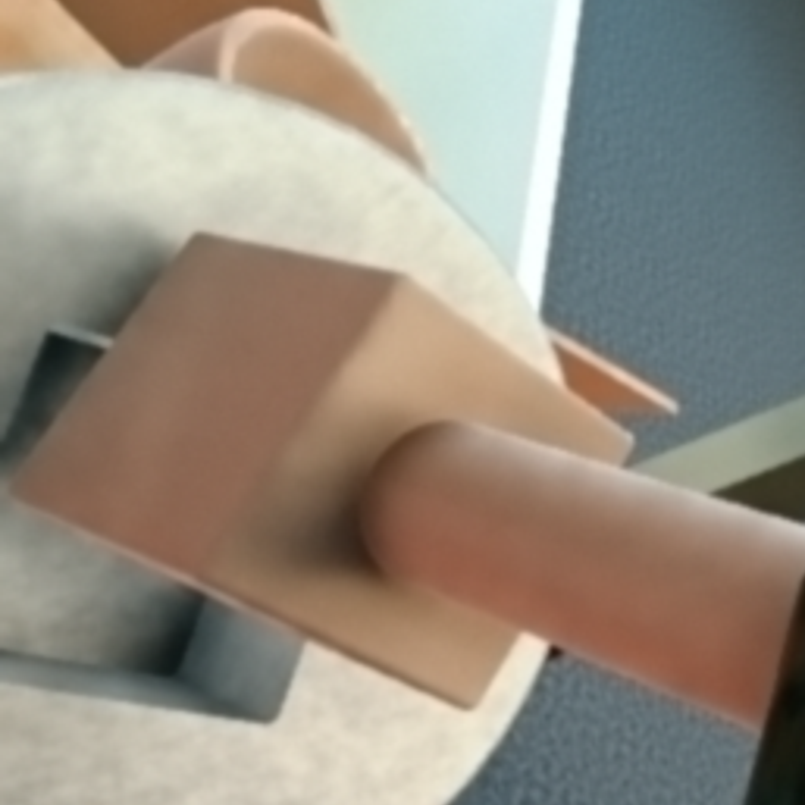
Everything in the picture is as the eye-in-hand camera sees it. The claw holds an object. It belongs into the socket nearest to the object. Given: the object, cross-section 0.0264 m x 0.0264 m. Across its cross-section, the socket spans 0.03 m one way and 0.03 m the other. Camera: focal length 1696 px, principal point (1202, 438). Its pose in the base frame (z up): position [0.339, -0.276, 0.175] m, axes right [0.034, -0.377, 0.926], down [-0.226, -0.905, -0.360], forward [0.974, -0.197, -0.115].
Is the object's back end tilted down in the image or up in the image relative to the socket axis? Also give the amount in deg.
1.8 degrees down
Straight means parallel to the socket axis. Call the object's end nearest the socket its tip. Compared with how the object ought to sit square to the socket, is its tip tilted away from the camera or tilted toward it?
Toward it
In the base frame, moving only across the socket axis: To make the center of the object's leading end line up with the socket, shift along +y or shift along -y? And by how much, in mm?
7.1 mm -y
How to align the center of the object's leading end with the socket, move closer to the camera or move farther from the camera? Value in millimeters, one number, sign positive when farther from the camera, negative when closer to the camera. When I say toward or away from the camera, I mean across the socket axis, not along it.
-0.1
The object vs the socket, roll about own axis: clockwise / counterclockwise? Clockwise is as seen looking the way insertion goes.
Clockwise
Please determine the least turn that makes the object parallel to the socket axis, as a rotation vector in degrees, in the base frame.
[-3, -2, -3]
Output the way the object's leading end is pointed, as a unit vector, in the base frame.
[0.55, 0.35, -0.76]
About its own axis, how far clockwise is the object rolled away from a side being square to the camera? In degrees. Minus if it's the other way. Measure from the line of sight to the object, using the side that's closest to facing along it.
11.1
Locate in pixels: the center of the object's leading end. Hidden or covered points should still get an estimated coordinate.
(234, 433)
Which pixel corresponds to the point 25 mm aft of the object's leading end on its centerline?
(387, 484)
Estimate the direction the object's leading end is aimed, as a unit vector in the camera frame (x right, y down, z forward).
[-0.81, -0.17, 0.56]
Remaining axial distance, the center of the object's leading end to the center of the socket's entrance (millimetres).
3.5 mm
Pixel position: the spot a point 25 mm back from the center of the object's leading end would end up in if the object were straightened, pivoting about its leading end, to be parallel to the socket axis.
(371, 468)
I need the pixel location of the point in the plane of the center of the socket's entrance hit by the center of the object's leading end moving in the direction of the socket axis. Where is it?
(216, 428)
